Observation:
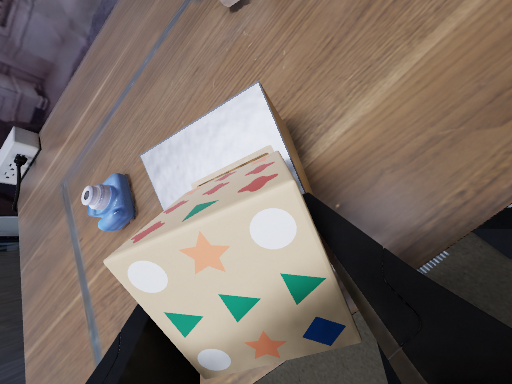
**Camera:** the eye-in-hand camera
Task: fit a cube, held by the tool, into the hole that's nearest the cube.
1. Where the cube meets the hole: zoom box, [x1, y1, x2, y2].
[130, 94, 420, 384]
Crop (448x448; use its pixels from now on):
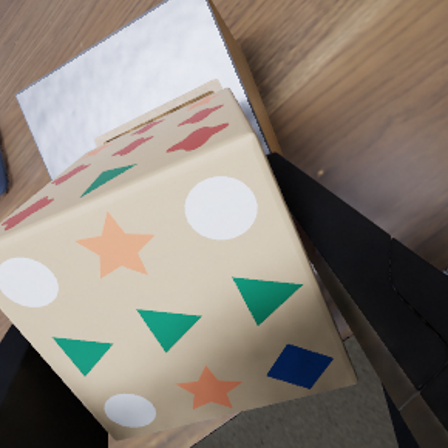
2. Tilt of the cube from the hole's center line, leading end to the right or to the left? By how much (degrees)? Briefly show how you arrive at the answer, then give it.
Leading end at (188, 188)
50 mm back along its center line: (172, 297)
If it were straight, that would be at (116, 249)
The difference has a component of 50.9 px to the right
At about 4.48 px/mm, that's 50.9 / 4.48 = 11.4 mm
Its back end leans asin(11.4 / 50) = 13° that way, so its leading end points to the left
So: left, 13°
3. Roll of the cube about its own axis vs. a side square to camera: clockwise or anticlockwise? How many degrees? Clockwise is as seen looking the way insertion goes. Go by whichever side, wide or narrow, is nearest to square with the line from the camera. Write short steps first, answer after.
Across its leading end, its midline runs from (123, 214) to (260, 159)
Square to the camera, that would run from (113, 177) to (263, 199)
So it's rolled about 33° anticlockwise
So: anticlockwise, 33°
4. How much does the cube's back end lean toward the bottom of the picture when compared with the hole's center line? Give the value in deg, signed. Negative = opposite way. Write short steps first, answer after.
Leading end at (188, 188)
50 mm back along its center line: (172, 297)
If it were straight, that would be at (116, 249)
The difference has a component of 45.6 px toward the bottom of the picture
At about 4.53 px/mm, that's 45.6 / 4.53 = 10.1 mm
Its back end leans asin(10.1 / 50) = 12° that way, so its leading end points toward the top of the picture
So: 12
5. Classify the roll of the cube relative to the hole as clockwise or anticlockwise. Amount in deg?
clockwise, 1°
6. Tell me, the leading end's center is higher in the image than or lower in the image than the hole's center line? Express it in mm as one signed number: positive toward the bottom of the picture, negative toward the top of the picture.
-1.0
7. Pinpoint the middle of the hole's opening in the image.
(179, 179)
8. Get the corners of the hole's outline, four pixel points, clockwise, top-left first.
(101, 142), (213, 88), (268, 220), (150, 256)
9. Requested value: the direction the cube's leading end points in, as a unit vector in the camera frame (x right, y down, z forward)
[0.05, -0.33, 0.94]
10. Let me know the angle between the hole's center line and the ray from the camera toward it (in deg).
23°
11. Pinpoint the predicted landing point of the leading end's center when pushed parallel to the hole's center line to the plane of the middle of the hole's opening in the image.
(200, 178)
